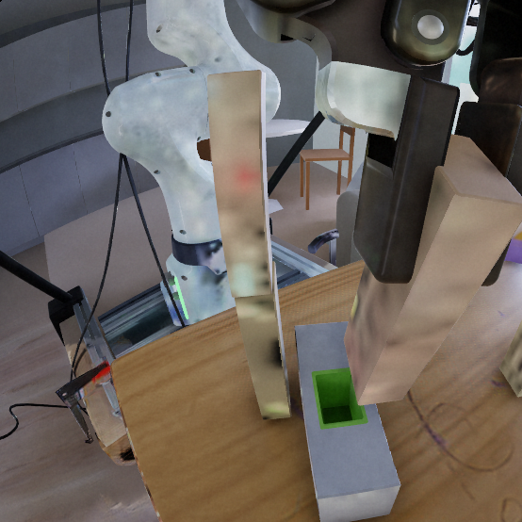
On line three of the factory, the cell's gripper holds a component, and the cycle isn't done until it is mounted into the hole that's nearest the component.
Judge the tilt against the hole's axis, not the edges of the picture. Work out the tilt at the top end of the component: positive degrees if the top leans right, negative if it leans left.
+8°
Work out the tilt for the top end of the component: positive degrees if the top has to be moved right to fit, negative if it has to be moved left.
-8°
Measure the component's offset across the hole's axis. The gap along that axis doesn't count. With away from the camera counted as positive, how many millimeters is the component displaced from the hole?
-12 mm
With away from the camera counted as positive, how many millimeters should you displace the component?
12 mm
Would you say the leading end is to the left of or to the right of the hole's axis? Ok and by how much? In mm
12 mm right
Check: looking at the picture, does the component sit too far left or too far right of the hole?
Too far right
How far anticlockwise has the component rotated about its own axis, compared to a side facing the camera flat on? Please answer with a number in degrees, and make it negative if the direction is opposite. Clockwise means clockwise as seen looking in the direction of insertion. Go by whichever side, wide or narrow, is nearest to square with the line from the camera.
34
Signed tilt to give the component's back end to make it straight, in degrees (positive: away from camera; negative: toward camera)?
+14°
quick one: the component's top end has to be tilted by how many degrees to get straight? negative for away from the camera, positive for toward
-14°
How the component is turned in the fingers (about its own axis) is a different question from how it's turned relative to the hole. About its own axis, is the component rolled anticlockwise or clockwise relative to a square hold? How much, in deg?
2° anticlockwise
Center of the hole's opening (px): (338, 396)
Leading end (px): (371, 368)
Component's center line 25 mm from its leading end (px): (391, 325)
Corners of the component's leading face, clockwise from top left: (342, 338), (384, 335), (402, 400), (357, 406)
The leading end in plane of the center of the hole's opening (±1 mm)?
No
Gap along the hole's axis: 31 mm
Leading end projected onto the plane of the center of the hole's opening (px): (365, 421)
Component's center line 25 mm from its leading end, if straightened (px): (379, 308)
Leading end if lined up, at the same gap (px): (339, 341)
